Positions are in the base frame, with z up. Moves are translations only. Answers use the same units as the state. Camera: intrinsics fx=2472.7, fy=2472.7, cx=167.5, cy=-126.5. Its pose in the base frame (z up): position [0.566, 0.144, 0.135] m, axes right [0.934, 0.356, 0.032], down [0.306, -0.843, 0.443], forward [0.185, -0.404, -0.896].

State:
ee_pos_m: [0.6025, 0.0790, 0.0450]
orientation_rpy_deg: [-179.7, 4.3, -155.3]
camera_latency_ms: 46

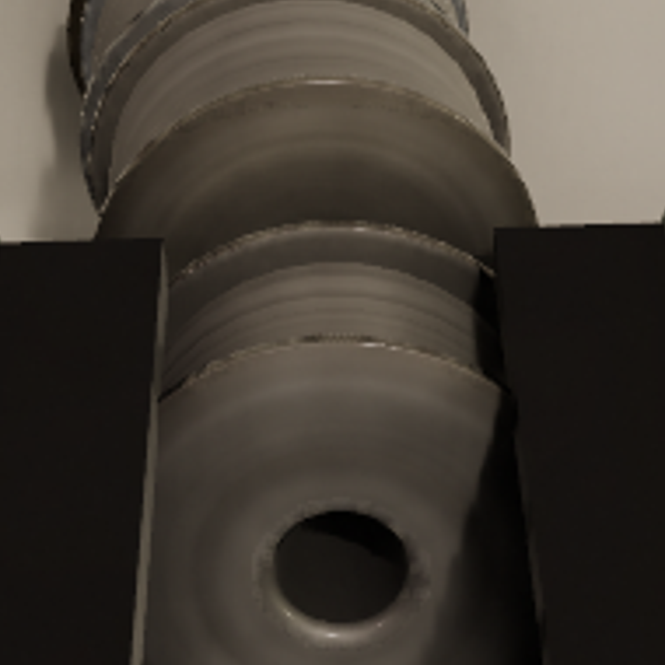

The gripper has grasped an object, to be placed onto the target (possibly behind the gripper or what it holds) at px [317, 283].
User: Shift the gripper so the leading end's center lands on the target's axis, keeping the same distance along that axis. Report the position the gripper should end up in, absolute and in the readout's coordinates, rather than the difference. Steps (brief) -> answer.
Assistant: Now at [0.6025, 0.0790, 0.0450]
Move by [-0.0018, 0.0034, 0.0000]
x: 0.6025 - 0.0018 = 0.6007
y: 0.0790 + 0.0034 = 0.0824
z: 0.0450 + 0.0000 = 0.0450
Final answer: [0.6007, 0.0824, 0.0450]
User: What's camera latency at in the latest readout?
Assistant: 46 ms
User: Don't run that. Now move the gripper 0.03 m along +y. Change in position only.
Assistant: [0.0000, 0.0300, 0.0000]
